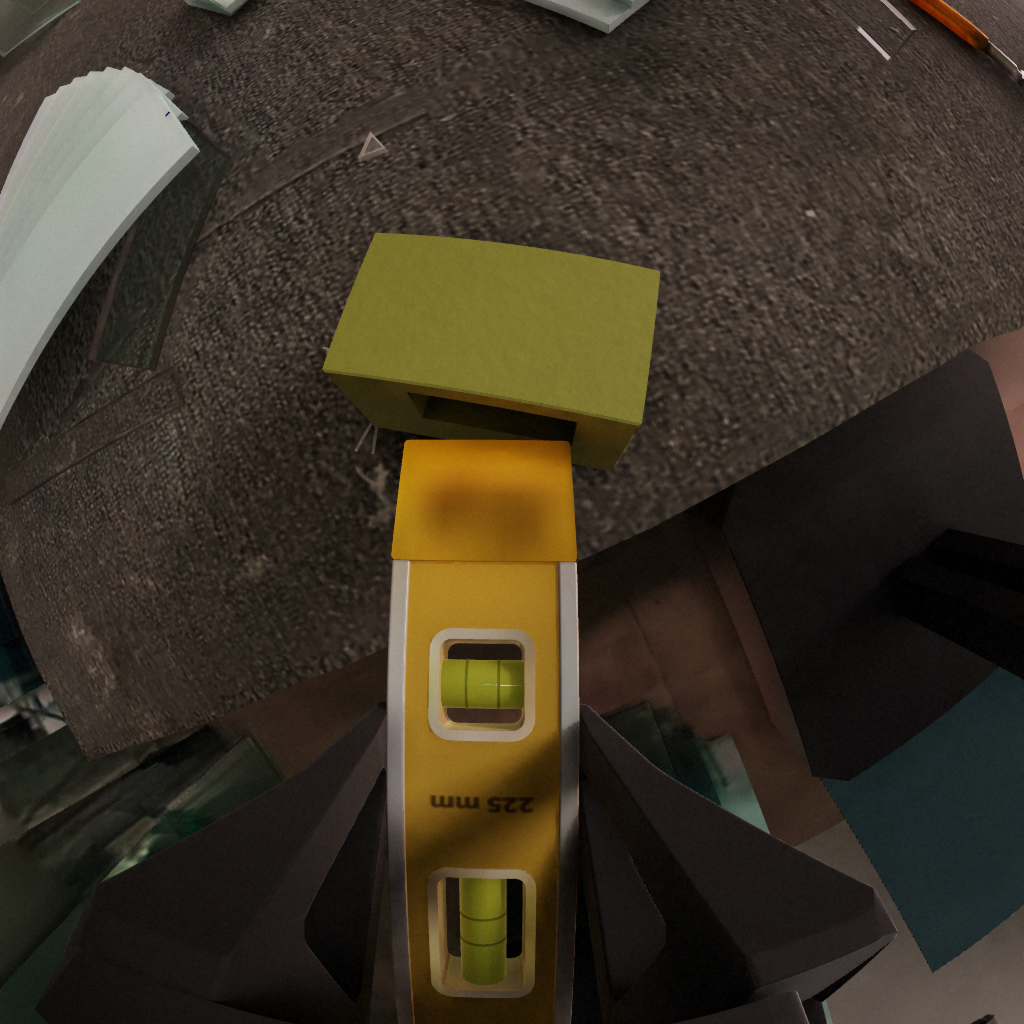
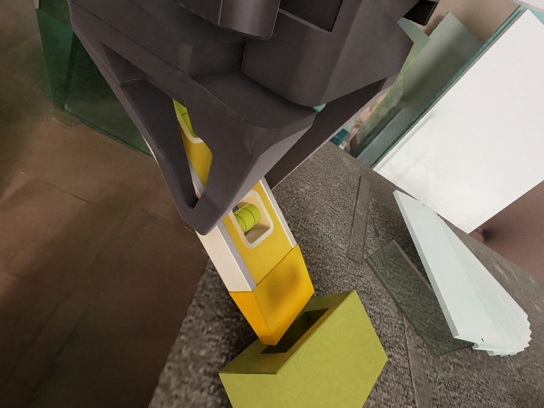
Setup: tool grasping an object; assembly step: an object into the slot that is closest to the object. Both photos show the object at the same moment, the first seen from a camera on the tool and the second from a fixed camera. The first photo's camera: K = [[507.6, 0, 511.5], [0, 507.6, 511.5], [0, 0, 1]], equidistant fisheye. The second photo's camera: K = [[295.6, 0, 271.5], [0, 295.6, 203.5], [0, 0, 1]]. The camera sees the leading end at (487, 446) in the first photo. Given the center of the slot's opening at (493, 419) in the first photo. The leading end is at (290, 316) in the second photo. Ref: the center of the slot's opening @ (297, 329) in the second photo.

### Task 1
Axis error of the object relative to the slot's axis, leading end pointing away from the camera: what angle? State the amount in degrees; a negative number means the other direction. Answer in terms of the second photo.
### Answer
15
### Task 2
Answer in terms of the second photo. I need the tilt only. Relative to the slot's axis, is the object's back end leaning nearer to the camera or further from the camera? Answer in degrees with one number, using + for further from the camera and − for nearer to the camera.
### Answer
-15
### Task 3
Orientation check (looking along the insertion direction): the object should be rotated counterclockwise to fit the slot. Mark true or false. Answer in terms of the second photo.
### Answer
True
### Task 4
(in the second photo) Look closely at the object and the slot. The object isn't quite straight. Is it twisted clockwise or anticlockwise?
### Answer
clockwise
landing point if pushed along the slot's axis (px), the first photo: (493, 419)
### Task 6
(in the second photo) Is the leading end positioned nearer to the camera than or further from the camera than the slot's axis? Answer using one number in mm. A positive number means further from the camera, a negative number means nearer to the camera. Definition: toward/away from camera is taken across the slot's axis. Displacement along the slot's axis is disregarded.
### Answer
-0.2
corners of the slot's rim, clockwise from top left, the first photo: (406, 392), (577, 422), (572, 445), (422, 417)
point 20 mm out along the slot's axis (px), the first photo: (474, 497)
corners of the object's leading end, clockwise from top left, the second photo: (303, 292), (315, 292), (275, 346), (263, 344)
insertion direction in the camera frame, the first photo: [0.21, -0.97, 0.15]
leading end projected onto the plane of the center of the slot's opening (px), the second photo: (296, 329)
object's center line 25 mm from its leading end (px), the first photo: (485, 547)
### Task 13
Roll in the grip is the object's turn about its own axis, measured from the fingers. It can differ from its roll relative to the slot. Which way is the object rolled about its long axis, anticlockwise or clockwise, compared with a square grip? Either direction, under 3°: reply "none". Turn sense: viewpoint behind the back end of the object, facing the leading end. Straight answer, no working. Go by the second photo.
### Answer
none
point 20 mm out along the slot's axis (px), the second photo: (280, 292)
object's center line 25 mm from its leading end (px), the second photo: (269, 275)
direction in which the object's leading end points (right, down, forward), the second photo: [0.43, 0.88, 0.18]
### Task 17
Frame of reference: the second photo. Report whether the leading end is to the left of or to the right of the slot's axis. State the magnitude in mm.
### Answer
0.1 mm left
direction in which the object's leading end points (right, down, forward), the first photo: [0.00, -0.95, 0.31]
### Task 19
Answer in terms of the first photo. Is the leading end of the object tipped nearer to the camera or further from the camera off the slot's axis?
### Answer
further
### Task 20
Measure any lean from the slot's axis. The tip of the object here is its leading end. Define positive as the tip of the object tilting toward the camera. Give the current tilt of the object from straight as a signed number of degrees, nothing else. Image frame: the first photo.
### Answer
-11
